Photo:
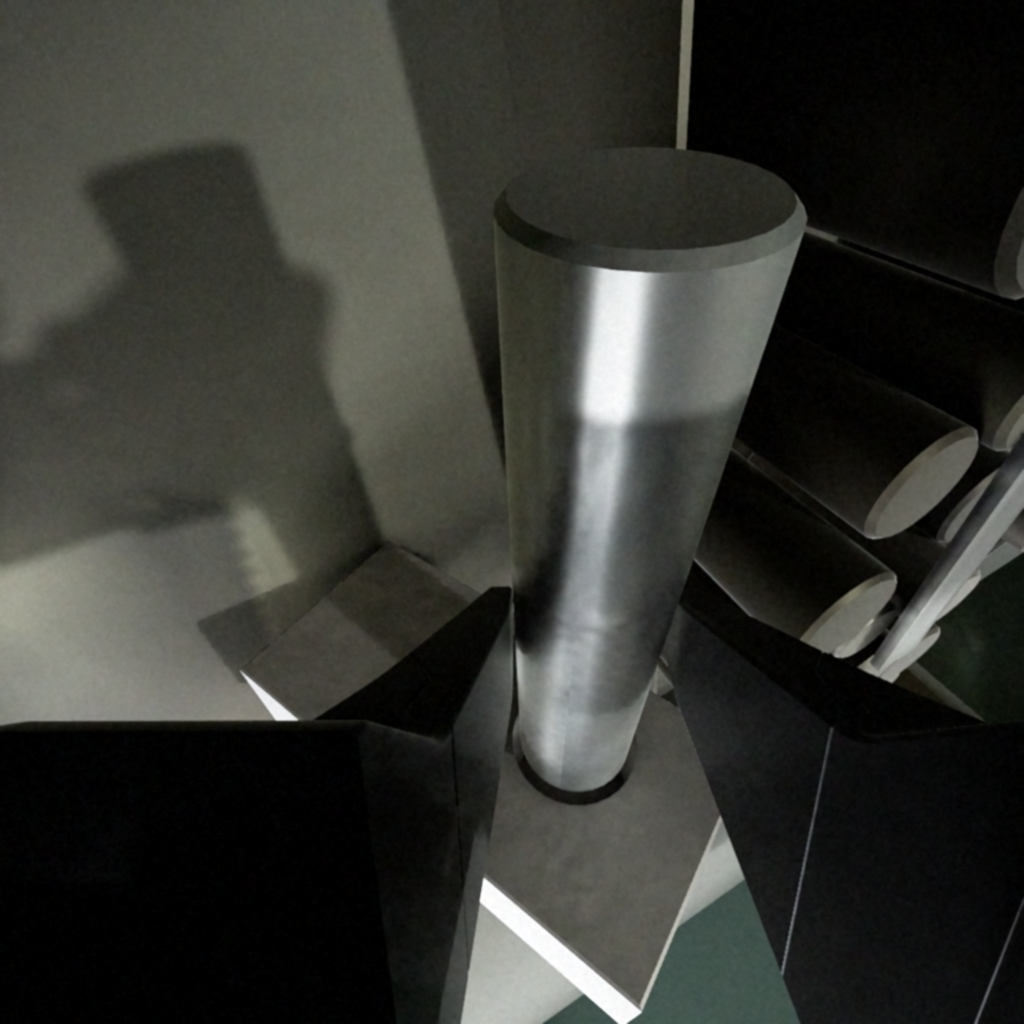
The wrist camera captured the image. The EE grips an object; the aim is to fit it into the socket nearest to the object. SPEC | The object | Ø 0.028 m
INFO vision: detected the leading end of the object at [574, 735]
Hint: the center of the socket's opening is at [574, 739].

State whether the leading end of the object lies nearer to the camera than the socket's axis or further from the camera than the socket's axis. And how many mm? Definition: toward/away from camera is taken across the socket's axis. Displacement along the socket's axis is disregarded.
0.3 mm further
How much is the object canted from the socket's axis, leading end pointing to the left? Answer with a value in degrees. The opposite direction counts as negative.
+1
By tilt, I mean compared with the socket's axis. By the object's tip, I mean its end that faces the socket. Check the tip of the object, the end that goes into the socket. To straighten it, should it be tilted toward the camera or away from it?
Toward the camera
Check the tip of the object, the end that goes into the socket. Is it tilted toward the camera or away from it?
Away from it
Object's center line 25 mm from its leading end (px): [579, 693]
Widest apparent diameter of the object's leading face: 112 px
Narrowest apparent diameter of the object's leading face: 104 px
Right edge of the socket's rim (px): [637, 748]
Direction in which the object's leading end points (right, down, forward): [0.03, 0.67, 0.74]
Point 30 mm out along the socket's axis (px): [579, 682]
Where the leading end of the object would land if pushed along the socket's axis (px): [573, 737]
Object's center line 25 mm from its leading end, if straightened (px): [578, 688]
